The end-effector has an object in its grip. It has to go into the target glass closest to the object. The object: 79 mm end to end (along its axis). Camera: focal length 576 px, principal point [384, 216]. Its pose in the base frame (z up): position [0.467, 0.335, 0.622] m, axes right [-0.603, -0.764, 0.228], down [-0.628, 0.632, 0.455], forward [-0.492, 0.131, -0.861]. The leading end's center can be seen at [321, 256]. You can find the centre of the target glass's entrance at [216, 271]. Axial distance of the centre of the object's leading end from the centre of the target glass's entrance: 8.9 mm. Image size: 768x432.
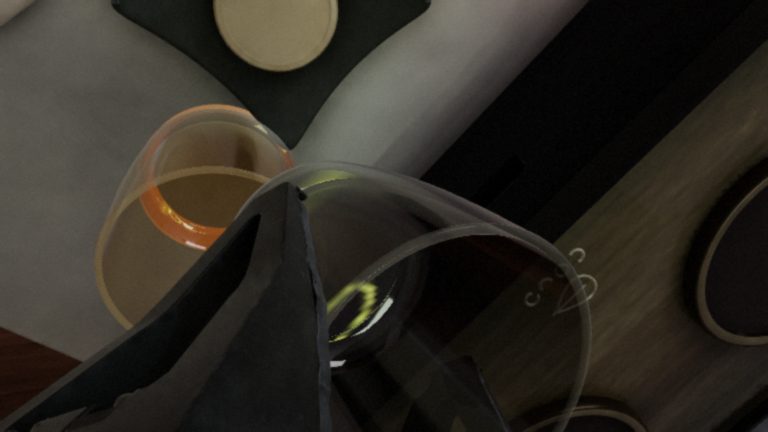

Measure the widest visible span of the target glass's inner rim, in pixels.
220 px
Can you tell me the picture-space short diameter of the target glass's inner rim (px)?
179 px
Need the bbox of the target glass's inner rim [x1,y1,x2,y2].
[101, 174, 320, 354]
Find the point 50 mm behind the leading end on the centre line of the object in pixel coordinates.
[391, 329]
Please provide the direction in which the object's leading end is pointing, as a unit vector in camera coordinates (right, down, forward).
[-0.43, -0.29, 0.86]
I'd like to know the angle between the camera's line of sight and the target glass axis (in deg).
32 degrees
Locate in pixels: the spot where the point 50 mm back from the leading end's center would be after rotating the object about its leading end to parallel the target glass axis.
[349, 364]
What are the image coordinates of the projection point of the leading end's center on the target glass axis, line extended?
[215, 286]
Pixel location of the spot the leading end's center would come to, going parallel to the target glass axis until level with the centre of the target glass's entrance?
[317, 242]
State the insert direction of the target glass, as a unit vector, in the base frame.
[0.00, 0.00, -1.00]
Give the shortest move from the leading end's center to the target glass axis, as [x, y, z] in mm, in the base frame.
[15.6, 29.7, 0.0]
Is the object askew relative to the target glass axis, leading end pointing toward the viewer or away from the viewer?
Away
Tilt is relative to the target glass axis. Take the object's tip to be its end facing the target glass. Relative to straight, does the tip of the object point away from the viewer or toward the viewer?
away
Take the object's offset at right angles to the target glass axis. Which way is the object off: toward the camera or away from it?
Toward the camera, 6.3 mm.
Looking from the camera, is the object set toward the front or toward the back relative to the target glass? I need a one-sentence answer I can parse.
It is set toward the front.
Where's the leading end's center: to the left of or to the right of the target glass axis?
Right
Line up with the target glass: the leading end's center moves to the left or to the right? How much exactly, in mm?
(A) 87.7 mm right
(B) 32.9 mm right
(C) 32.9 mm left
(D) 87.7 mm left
C
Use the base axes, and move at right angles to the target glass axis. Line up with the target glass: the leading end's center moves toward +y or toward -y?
+y
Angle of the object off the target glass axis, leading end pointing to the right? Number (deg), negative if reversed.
-12
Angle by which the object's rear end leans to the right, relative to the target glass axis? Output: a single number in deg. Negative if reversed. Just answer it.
12
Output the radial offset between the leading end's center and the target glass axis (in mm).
33.5 mm
